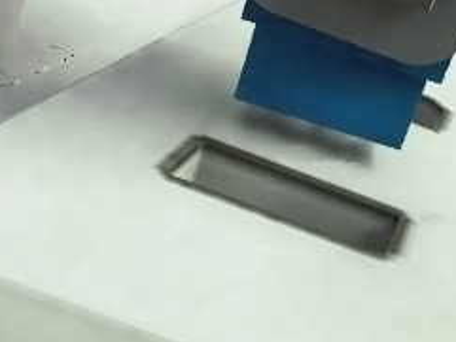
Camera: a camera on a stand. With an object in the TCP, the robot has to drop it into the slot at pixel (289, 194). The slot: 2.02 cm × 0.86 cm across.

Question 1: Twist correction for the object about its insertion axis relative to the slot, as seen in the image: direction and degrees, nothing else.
clockwise 8.9°
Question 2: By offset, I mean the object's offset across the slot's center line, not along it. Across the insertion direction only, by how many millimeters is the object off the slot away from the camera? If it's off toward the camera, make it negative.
+14 mm
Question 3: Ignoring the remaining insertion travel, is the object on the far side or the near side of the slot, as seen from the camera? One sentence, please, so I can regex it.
It is on the far side.
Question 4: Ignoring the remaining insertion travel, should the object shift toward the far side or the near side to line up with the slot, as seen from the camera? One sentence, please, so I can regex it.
It should shift toward the near side.
